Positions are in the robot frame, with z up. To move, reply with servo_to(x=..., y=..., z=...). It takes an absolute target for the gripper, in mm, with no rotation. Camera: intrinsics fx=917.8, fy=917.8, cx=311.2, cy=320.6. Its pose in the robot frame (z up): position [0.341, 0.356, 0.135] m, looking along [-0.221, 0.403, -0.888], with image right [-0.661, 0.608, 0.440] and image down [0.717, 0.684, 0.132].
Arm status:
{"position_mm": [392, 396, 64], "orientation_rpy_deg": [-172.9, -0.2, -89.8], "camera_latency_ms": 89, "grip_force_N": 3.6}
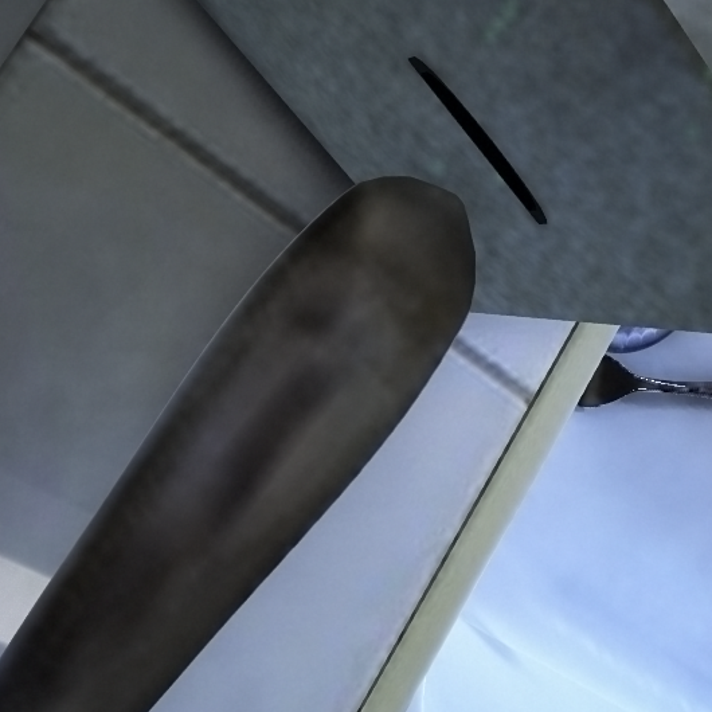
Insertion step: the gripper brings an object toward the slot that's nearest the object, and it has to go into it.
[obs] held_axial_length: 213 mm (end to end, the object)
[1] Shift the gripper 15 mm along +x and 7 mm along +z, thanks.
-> servo_to(x=407, y=396, z=71)
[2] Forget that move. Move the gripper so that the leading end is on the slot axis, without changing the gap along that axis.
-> servo_to(x=392, y=397, z=57)
